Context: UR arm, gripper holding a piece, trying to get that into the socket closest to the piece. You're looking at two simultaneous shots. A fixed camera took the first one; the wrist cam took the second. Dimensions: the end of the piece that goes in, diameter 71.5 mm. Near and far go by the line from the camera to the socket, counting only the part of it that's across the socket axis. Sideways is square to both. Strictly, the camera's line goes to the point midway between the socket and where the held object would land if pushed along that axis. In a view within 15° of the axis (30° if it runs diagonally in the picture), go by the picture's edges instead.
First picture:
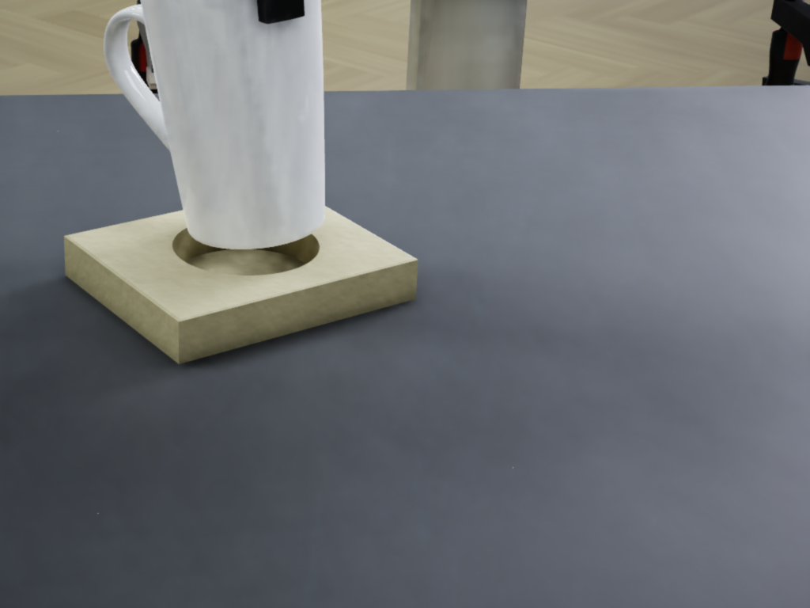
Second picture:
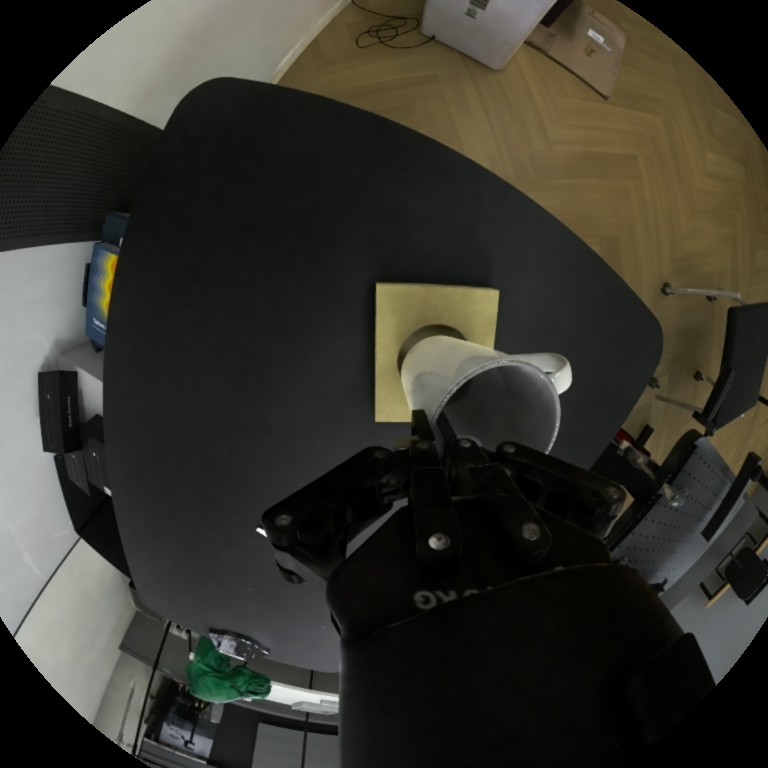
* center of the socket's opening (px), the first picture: [246, 244]
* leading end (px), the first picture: [257, 224]
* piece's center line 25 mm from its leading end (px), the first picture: [251, 176]
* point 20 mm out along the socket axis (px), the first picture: [246, 207]
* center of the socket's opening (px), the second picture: [436, 362]
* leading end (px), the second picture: [437, 372]
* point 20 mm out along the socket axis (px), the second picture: [440, 369]
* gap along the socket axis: 9.6 mm
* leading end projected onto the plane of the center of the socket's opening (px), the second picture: [435, 368]
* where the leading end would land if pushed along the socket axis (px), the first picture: [256, 242]

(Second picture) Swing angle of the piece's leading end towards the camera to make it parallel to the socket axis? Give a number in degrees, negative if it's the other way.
1

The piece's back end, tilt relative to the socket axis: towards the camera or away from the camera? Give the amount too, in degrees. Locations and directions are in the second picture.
1° towards

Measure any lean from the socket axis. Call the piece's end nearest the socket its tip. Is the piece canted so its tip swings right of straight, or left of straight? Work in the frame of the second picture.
Left

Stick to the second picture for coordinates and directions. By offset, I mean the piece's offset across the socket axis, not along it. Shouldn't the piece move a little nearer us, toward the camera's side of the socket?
Yes

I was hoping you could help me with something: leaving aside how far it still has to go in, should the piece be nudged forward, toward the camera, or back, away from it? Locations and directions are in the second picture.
forward

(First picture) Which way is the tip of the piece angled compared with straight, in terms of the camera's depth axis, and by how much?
Toward the camera, 2°

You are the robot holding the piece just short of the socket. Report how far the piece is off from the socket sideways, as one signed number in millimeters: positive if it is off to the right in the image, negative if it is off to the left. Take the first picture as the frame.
+5.1 mm

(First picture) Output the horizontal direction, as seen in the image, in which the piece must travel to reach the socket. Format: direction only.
left
